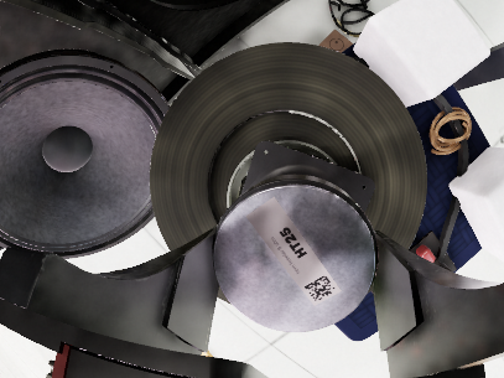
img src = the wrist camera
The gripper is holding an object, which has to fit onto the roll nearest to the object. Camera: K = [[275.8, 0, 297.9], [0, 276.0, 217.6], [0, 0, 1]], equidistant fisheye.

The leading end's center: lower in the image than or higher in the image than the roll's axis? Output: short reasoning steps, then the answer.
Leading end at (298, 215), roll at (283, 190)
Gap along the axis ≈ 6.9 mm
Pushed straight on, it lands at (298, 213)
Its miss has a component of 23.3 px down in the image
Scale that way ≈ 1.27 px/mm
Offset = 23.3 / 1.27 = 18.3 mm
Answer: Lower

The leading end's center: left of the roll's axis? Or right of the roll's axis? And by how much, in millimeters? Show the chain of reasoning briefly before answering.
Leading end at (298, 215), roll at (283, 190)
Gap along the axis ≈ 6.9 mm
Pushed straight on, it lands at (298, 213)
Its miss has a component of 14.7 px right
Scale that way ≈ 1.3 px/mm
Offset = 14.7 / 1.3 = 11.3 mm
Answer: 11.3 mm right
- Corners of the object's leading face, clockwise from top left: (259, 137), (376, 180), (332, 283), (226, 248)
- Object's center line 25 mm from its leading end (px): (297, 226)
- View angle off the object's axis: 16°
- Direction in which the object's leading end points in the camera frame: [0.03, -0.28, 0.96]
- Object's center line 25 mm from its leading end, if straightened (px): (297, 225)
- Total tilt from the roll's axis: 1°
